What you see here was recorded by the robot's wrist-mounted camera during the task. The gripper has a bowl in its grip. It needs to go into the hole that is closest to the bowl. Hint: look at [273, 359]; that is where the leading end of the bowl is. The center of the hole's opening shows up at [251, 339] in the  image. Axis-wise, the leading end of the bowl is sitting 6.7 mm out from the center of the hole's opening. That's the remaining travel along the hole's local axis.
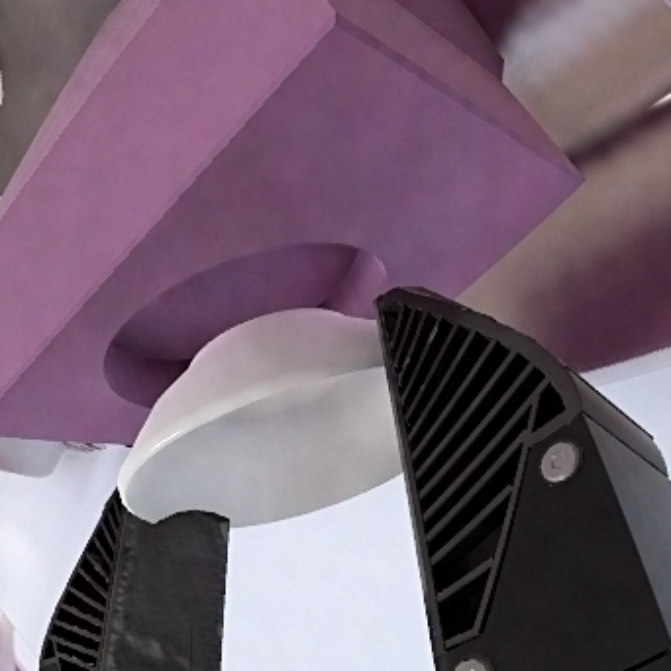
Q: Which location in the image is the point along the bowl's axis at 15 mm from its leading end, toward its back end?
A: [295, 422]

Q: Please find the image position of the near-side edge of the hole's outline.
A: [219, 263]

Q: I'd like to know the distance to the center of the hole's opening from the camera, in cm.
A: 14.9 cm

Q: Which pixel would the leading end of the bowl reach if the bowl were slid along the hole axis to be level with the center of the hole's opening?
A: [262, 333]

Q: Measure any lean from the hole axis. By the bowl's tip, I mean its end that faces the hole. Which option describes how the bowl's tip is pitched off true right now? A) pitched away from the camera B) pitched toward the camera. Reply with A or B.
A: A

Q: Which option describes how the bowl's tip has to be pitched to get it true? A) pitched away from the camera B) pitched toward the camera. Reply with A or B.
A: B

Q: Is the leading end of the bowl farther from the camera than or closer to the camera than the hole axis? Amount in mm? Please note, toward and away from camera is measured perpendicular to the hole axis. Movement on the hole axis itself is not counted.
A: 0.6 mm closer
